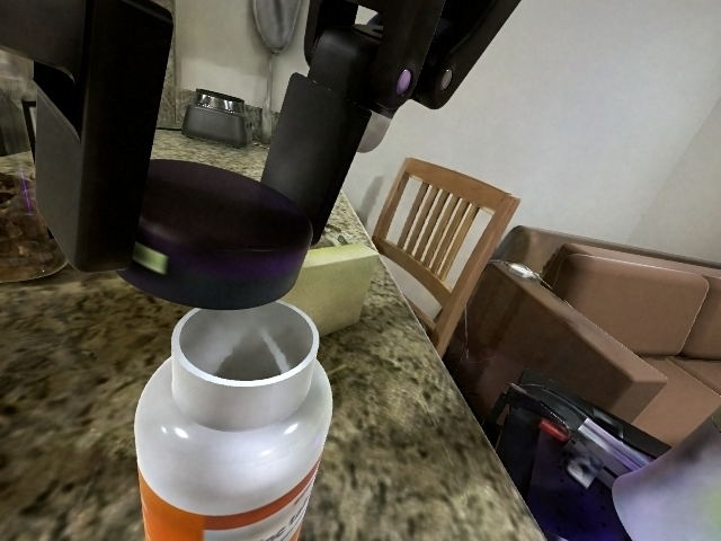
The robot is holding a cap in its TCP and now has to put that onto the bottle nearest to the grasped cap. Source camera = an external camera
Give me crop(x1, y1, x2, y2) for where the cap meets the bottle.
crop(80, 130, 440, 490)
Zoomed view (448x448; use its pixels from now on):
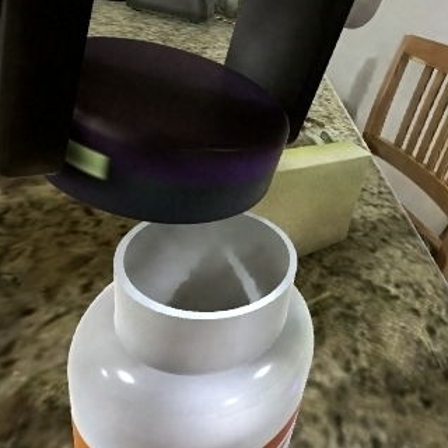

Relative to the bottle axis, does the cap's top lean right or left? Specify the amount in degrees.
9° right

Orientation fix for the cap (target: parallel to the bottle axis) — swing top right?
no

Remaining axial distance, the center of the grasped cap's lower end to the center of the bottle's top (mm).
18.2 mm

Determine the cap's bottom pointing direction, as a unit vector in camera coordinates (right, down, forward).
[-0.40, 0.80, 0.44]

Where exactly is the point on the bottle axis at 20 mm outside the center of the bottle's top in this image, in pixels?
[222, 163]

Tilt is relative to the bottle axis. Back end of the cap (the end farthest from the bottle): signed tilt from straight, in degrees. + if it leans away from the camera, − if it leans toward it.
-6°

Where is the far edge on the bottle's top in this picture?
[212, 205]

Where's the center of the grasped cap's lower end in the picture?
[164, 153]

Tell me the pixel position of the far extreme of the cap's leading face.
[174, 107]

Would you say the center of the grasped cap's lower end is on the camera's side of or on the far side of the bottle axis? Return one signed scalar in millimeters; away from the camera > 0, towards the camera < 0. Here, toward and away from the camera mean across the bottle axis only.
5.9

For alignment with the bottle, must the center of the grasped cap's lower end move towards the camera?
yes

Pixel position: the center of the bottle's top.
[212, 252]

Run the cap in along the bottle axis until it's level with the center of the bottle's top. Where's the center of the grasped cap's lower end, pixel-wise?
[162, 233]

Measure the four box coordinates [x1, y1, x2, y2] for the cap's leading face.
[25, 99, 269, 226]

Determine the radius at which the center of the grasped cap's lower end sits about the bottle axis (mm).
11.4

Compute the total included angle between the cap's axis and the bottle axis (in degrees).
10
